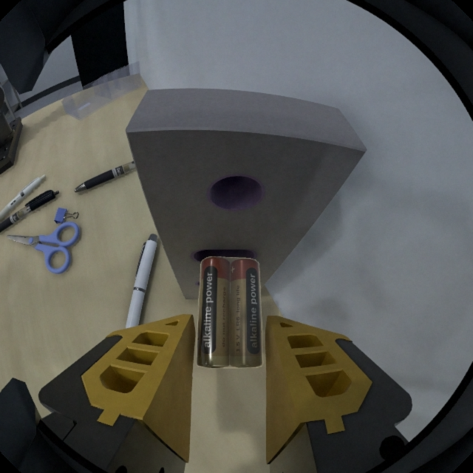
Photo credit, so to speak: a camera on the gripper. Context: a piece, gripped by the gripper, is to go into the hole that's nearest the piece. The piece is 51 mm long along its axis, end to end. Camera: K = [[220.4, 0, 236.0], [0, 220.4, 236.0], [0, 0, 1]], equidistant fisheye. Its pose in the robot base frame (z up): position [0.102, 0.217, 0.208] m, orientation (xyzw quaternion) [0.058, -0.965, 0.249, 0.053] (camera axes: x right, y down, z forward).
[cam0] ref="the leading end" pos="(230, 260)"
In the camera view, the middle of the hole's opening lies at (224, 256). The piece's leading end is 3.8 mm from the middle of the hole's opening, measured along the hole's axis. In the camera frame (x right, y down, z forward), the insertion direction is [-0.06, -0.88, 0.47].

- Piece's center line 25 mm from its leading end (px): (230, 311)
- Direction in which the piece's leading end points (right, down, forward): [0.00, -0.87, 0.49]
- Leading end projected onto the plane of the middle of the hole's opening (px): (230, 253)

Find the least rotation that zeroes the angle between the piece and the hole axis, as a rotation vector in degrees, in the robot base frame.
[-1, 0, 3]

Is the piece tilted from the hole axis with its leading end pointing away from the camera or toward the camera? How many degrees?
1° away

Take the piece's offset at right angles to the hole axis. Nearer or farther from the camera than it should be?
nearer

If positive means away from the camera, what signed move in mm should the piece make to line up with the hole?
+3.5 mm

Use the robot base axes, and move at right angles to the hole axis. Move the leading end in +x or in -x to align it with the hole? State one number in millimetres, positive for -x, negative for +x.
-2.7

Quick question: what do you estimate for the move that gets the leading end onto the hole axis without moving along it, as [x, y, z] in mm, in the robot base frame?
[2.7, 0.4, -3.9]

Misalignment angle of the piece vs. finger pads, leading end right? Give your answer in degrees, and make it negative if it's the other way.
-1

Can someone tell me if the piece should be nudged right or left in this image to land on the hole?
It should be nudged left.

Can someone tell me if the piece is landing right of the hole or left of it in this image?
It's landing right of it.

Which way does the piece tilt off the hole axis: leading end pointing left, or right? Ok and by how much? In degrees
3° right

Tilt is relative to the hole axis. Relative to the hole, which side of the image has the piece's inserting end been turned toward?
Right
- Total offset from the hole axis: 4.7 mm
